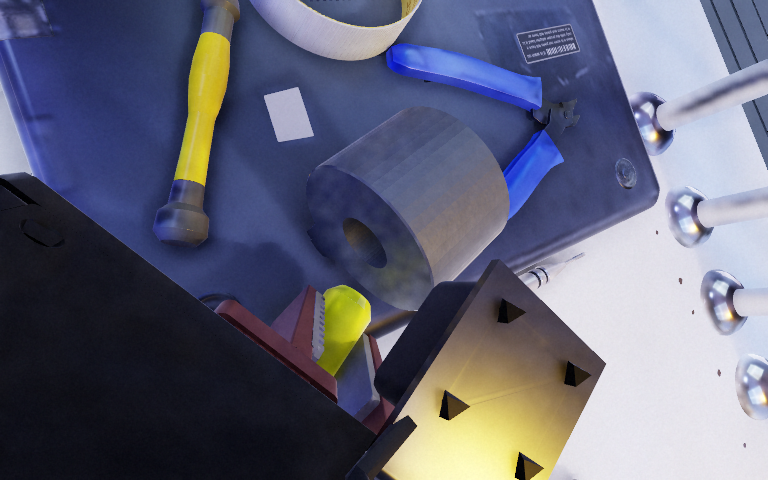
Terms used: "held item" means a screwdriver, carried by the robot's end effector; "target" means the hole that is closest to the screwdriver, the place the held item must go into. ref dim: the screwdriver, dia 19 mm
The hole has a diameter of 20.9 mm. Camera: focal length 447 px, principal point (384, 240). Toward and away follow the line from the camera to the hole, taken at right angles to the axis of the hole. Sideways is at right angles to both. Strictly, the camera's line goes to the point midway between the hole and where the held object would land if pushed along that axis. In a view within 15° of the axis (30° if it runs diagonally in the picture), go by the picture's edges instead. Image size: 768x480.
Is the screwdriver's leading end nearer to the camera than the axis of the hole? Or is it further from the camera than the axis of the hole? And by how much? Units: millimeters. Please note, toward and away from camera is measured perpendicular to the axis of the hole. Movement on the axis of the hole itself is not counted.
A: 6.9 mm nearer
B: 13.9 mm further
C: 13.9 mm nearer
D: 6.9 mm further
B
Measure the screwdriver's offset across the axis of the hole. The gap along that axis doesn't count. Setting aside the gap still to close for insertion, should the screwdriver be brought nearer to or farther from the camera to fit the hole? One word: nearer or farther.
nearer
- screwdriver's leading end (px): (354, 296)
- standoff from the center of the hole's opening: 9.6 mm
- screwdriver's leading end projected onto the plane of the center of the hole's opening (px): (373, 279)
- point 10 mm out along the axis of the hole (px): (342, 261)
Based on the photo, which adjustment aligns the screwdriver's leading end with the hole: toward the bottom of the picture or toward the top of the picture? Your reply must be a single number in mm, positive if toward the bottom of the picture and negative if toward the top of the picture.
-11.7
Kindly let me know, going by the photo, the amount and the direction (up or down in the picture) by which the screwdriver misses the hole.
Down, 11.7 mm
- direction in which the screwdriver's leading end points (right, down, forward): [0.52, -0.74, 0.41]
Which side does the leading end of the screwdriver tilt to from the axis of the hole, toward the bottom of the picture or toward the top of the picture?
up
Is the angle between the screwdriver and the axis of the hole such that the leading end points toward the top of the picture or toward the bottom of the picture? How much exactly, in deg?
up, 13°
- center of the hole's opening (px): (364, 243)
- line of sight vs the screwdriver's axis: 73°
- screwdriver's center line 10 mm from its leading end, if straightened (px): (334, 314)
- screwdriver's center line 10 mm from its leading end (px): (339, 319)
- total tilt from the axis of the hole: 13°
